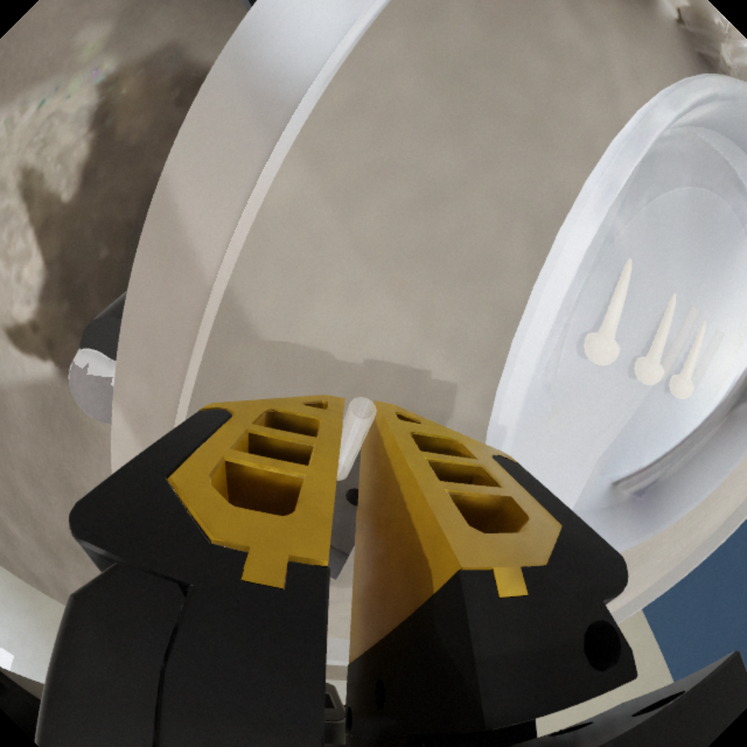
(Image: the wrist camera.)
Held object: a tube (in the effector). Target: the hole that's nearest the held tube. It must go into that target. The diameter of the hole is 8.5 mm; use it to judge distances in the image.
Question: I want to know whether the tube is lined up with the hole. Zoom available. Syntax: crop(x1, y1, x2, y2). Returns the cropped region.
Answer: crop(270, 380, 440, 550)
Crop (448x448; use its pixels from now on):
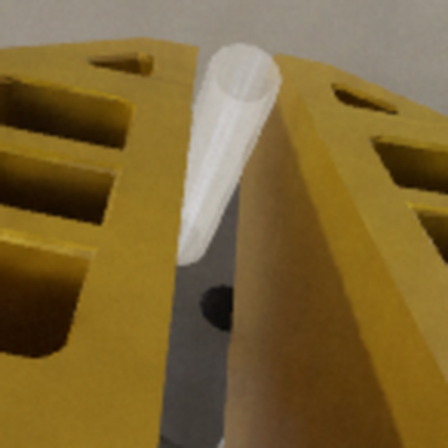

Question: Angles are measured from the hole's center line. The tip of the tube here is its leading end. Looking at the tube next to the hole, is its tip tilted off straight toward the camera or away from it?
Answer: Its tip is tilted off away from the camera.

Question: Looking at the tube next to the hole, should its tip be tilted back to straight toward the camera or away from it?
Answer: Its tip should be tilted back toward the camera.

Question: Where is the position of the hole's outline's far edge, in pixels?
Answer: (236, 287)

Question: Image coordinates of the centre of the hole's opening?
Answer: (229, 308)

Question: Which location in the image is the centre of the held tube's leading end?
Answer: (180, 238)

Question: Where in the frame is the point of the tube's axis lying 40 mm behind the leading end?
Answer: (242, 81)

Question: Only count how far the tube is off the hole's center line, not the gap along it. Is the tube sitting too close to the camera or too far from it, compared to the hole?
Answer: Too close

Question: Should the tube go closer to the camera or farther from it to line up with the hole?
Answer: Farther

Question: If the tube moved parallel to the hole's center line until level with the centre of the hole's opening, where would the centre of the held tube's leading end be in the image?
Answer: (160, 296)

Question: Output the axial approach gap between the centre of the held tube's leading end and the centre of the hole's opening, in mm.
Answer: 12 mm

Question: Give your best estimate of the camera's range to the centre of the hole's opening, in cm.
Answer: 12.8 cm

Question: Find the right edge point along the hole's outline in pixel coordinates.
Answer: (258, 319)

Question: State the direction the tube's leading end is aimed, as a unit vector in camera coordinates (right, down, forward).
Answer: [-0.23, 0.59, 0.77]
